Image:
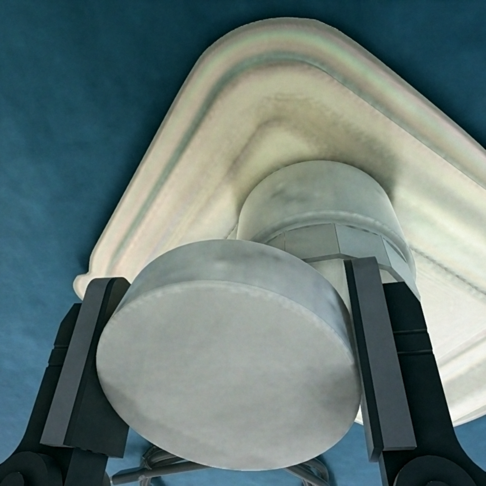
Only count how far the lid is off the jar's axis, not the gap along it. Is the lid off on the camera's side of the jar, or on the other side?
the camera's side

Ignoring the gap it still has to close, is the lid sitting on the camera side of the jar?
Yes

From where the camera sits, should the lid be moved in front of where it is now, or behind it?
behind

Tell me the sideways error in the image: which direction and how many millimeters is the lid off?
Left, 22 mm

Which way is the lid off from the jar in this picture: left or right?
left

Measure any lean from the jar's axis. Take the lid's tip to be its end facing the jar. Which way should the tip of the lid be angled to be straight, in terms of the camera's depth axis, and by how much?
Toward the camera, 7°

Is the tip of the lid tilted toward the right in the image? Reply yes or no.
yes

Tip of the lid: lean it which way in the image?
Left
